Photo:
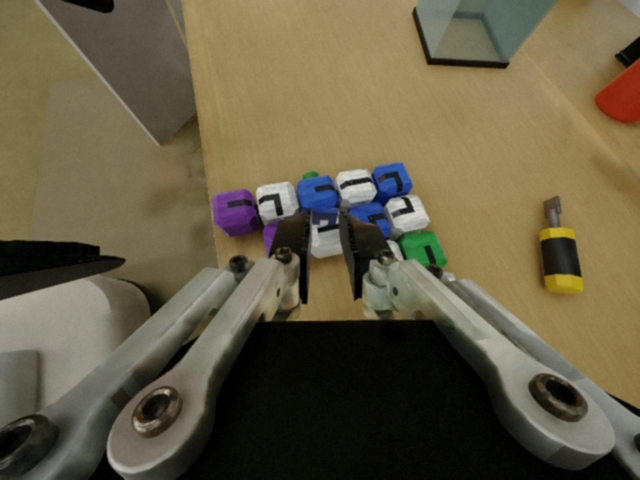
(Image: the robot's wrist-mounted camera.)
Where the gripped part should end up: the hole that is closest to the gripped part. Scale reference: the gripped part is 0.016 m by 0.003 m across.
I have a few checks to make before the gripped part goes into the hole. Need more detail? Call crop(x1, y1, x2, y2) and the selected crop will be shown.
crop(280, 170, 380, 270)
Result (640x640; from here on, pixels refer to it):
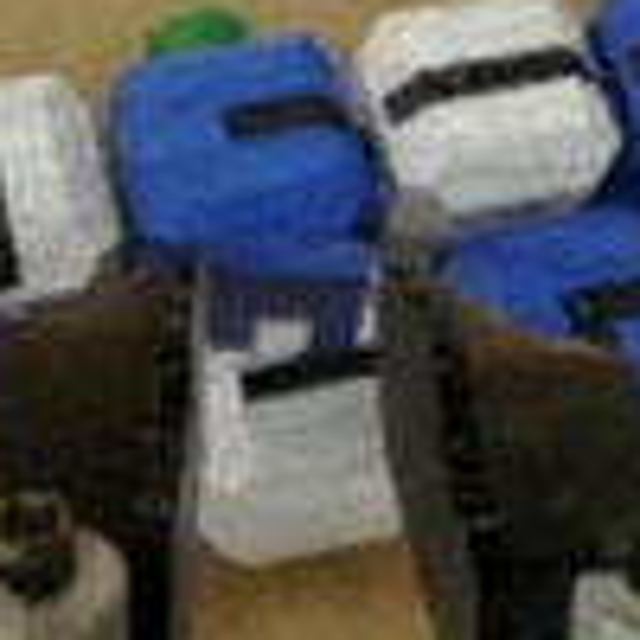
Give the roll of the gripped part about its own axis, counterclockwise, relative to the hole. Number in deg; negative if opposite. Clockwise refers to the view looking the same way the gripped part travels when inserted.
-14
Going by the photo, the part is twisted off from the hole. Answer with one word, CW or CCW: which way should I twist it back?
CCW
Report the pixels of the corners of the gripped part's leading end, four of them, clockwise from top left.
(209, 337), (350, 338), (351, 356), (209, 356)
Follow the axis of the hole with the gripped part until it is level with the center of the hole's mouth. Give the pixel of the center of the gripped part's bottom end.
(276, 365)
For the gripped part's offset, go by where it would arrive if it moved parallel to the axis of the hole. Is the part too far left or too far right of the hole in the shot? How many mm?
Left, 4 mm
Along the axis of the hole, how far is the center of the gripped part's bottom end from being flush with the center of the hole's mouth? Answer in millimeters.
5 mm
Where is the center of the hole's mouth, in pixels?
(317, 369)
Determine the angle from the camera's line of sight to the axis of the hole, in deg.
24
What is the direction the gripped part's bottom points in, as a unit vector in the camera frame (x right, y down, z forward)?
[-0.01, 0.30, 0.95]
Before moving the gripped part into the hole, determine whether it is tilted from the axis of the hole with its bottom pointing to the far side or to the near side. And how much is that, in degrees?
3 deg to the far side
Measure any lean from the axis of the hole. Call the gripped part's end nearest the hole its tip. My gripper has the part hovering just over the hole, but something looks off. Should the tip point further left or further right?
Further left.
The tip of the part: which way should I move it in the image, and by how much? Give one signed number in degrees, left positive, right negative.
3°
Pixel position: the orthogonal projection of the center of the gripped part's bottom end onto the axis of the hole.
(322, 350)
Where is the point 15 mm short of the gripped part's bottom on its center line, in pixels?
(285, 290)
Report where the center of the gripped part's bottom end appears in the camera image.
(280, 347)
